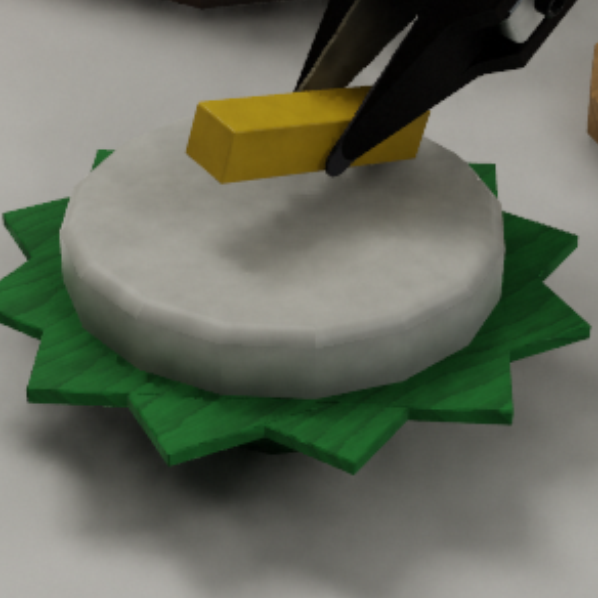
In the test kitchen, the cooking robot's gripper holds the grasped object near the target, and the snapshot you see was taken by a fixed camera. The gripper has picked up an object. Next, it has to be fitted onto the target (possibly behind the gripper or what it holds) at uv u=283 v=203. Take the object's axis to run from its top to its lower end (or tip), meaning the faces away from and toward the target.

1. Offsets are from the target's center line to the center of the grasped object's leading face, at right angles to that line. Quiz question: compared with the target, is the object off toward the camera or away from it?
Away from it
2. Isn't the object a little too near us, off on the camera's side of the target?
No
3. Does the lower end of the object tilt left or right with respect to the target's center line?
Left
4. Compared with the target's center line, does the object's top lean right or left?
Right
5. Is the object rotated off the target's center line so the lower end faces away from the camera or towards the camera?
Towards
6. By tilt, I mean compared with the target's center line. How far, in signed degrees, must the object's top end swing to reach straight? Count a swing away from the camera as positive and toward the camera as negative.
-4°
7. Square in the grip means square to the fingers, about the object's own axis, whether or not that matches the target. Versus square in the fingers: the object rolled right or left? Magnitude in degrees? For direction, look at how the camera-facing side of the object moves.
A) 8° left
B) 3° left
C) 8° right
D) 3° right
A
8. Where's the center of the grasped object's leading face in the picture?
(303,157)
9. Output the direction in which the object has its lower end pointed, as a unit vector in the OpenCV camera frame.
[-0.23, 0.84, 0.49]
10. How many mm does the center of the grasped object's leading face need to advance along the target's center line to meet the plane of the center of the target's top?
8 mm
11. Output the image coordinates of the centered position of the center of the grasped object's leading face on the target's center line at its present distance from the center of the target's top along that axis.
(283,161)
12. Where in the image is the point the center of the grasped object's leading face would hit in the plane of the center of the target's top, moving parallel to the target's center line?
(302,199)
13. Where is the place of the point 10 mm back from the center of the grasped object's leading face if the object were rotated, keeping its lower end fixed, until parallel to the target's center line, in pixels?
(304,105)
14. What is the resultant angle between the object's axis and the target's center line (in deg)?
14°
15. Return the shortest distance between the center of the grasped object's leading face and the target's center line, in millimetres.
4 mm
